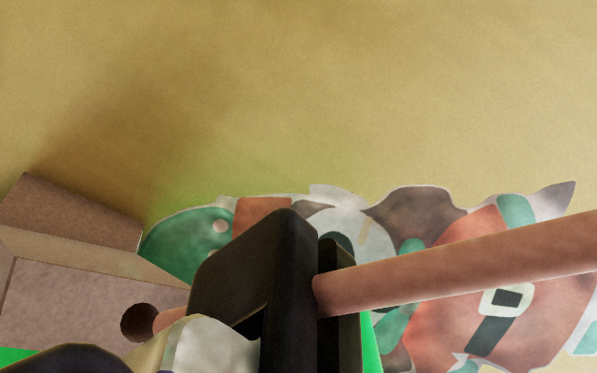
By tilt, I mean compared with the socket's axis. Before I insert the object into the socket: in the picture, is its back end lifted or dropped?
Lifted
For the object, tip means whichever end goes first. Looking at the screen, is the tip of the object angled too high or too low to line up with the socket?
Too low
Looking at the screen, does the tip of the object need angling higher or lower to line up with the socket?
Higher
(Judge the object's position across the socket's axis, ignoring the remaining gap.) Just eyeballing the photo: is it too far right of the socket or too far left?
It's too far right.
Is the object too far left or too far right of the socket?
right
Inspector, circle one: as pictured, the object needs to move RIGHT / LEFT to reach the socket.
Left
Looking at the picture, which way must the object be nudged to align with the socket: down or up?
Down
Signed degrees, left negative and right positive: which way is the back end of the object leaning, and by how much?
+15.2°
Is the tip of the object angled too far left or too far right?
Too far left
